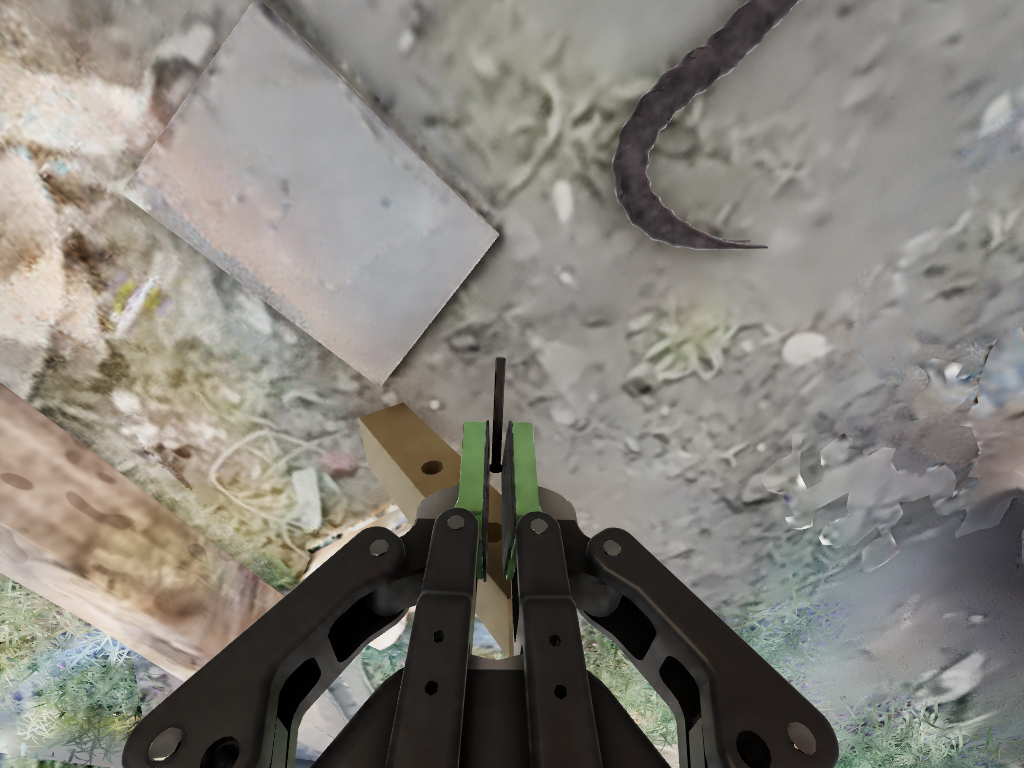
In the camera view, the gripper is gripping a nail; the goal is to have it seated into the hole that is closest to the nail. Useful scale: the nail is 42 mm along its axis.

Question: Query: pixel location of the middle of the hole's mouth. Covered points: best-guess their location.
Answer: [492, 532]

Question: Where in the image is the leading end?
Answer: [495, 469]

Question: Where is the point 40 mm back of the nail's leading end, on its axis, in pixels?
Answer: [500, 363]

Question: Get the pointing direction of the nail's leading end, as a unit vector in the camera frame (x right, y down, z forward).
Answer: [-0.05, 0.95, 0.31]

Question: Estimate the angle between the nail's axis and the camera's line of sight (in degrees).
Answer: 60.7 degrees

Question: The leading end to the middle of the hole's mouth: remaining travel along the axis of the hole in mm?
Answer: 31.0 mm

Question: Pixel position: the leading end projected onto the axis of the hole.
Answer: [489, 470]

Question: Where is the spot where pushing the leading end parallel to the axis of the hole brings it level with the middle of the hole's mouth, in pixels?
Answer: [498, 531]

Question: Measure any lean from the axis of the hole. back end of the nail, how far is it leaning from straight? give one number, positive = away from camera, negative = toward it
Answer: +9.3°

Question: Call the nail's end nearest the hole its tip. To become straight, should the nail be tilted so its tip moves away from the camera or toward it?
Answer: It should be tilted so its tip moves away from the camera.

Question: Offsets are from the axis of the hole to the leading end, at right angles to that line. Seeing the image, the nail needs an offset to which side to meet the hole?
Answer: The left

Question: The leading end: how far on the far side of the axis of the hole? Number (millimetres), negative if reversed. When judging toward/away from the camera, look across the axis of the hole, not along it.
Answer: 0.0

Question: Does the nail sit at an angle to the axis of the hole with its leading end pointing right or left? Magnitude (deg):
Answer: Left, 4.5 degrees

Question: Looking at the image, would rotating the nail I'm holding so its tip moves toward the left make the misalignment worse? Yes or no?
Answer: Yes
